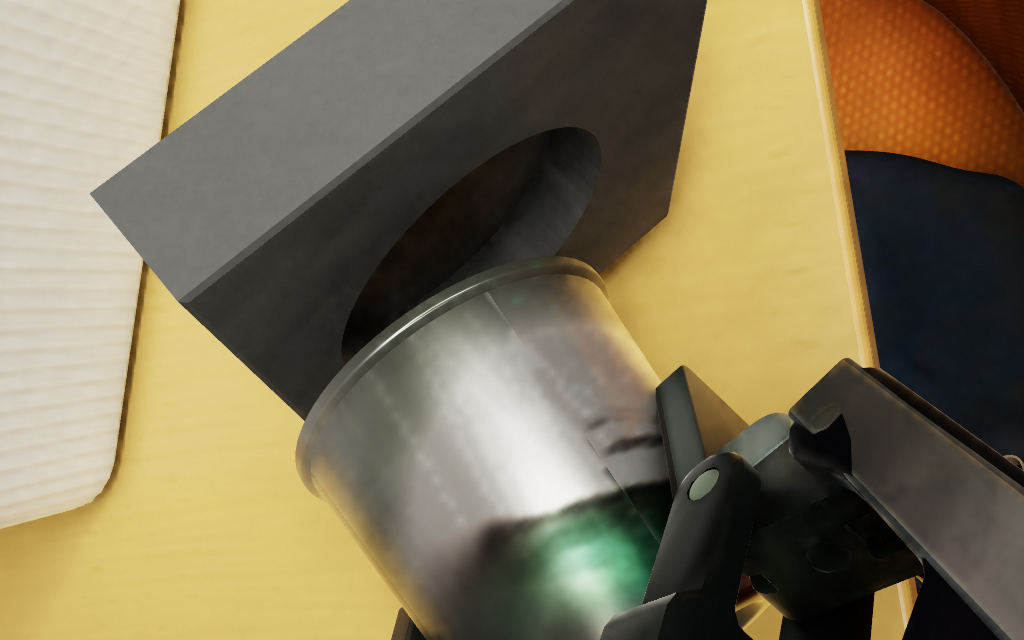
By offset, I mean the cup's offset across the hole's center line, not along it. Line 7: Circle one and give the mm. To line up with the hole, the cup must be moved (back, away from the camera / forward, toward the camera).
Back, away from the camera, 6.7 mm

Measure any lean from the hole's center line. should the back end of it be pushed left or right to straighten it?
right

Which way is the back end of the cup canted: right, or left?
It's canted left.

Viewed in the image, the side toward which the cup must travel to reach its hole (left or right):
Right

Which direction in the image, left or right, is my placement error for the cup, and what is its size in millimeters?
Left, 19.5 mm

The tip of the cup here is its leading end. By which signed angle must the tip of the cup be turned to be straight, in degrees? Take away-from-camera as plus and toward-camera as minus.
-9°

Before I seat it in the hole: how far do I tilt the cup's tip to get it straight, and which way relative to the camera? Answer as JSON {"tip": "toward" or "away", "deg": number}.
{"tip": "toward", "deg": 9}
